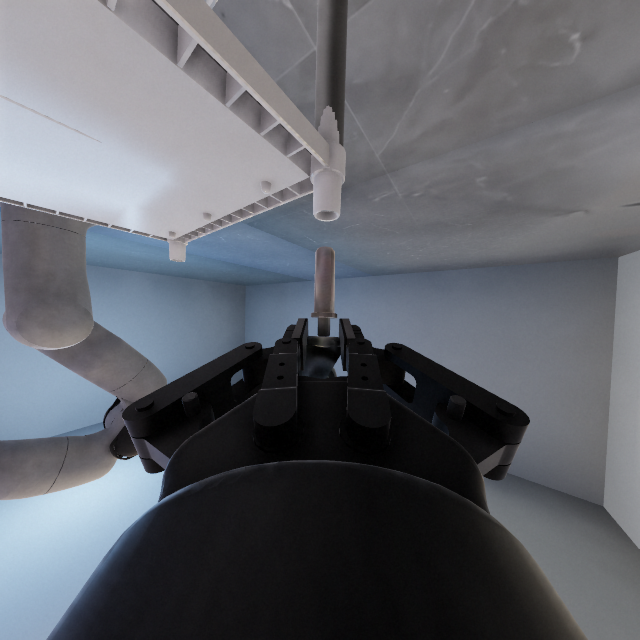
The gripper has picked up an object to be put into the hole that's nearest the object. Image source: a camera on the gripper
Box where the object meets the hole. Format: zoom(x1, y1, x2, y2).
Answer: zoom(240, 150, 390, 300)
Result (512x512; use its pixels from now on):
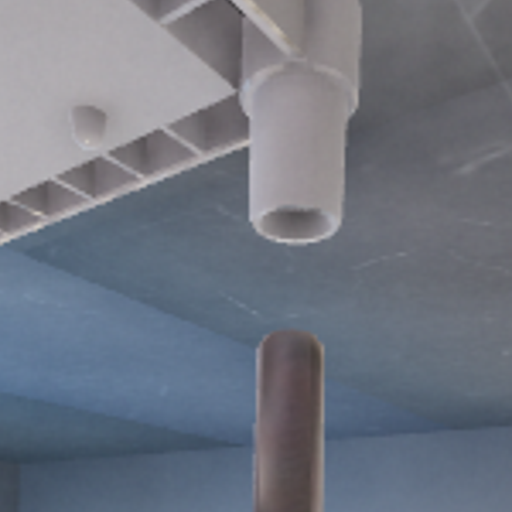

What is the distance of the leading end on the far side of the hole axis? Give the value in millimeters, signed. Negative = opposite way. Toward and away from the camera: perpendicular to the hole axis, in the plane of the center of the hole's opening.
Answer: -2.9

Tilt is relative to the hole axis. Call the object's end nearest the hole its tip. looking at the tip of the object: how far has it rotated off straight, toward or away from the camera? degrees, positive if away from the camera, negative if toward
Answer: +5.2°

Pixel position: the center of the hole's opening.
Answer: (295, 224)

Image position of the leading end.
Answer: (291, 339)

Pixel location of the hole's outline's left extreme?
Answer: (260, 224)

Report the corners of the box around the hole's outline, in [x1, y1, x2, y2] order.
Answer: [261, 208, 330, 239]

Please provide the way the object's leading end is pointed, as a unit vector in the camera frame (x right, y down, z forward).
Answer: [0.04, -1.00, 0.05]

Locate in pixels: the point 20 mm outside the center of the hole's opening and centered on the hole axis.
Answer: (292, 317)

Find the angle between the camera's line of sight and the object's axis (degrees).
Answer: 68.7 deg

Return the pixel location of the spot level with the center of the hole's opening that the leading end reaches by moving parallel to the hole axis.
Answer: (294, 218)

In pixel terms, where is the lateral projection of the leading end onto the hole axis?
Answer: (292, 343)
